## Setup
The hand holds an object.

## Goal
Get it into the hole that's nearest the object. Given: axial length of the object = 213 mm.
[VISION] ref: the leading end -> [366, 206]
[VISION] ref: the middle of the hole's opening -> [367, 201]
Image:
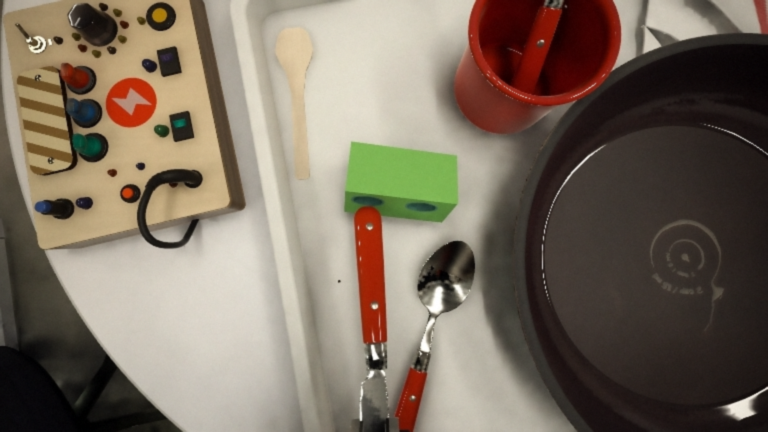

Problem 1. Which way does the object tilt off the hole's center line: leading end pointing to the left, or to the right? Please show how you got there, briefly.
Leading end at [366, 206]
50 mm back along its center line: [371, 278]
If it were straight, that would be at [360, 279]
The difference has a component of 10.9 px to the right
At about 1.59 px/mm, that's 10.9 / 1.59 = 6.9 mm
Its rear end leans asin(6.9 / 50) = 8° that way, so its leading end points to the left
=> Left

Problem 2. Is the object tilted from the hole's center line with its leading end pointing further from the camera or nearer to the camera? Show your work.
If it were straight, the object would be seen about 66° from end-on
It's seen about 65° from end-on
Its rear end leans 66 - 65 = 1° nearer to the camera, so its leading end points further from the camera
=> Further

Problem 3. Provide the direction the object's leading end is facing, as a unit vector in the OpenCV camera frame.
[-0.07, -0.92, 0.39]

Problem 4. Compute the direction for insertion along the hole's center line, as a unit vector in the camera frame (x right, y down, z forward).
[0.06, -0.92, 0.38]

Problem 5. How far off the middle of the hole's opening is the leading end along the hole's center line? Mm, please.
2.5 mm

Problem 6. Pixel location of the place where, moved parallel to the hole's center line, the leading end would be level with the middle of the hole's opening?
[367, 203]
